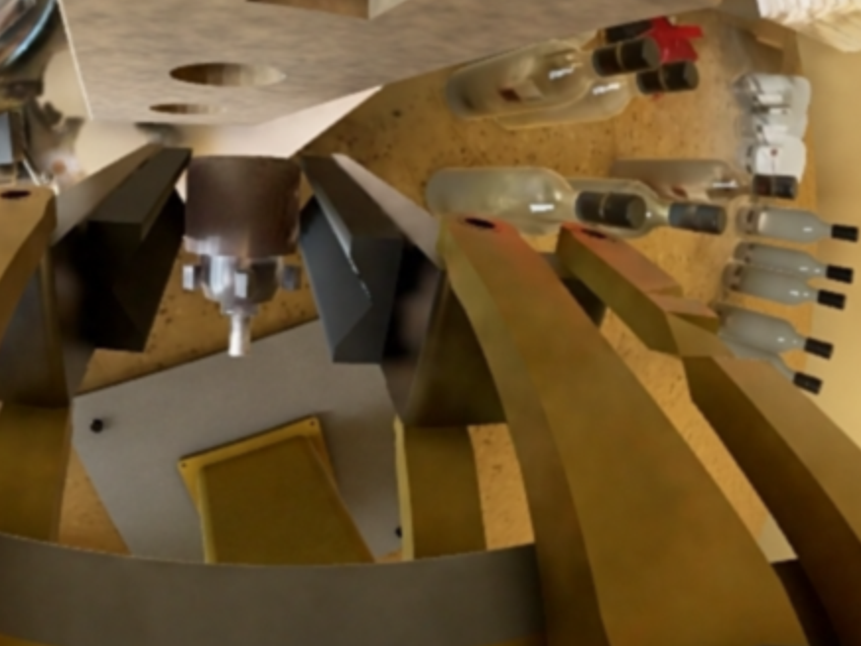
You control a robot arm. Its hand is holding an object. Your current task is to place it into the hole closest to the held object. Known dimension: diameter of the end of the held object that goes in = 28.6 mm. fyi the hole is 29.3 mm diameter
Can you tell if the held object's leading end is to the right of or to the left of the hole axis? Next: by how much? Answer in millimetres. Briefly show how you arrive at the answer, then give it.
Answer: Leading end at (243, 158), hole at (226, 75)
Gap along the axis ≈ 21.4 mm
Pushed straight in, it lands at (246, 75)
Its miss has a component of 19.4 px right
Scale that way ≈ 3.93 px/mm
Offset = 19.4 / 3.93 = 4.9 mm
Final answer: right, 4.9 mm
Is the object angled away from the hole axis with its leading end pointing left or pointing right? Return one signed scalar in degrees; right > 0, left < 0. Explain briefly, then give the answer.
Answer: Leading end at (243, 158)
30 mm back along its center line: (241, 276)
If it were straight, that would be at (240, 276)
The difference has a component of 0.3 px right
At about 3.89 px/mm, that's 0.3 / 3.89 = 0.1 mm
Its back end leans asin(0.1 / 30) = 0° that way
Final answer: 0
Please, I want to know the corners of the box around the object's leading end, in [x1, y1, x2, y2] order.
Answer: [189, 154, 298, 162]
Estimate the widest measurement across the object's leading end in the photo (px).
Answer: 110 px
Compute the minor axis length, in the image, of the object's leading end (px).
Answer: 7 px
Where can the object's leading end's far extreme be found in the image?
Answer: (242, 161)
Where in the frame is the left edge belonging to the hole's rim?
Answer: (168, 75)
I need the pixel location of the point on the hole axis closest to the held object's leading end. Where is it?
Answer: (224, 158)
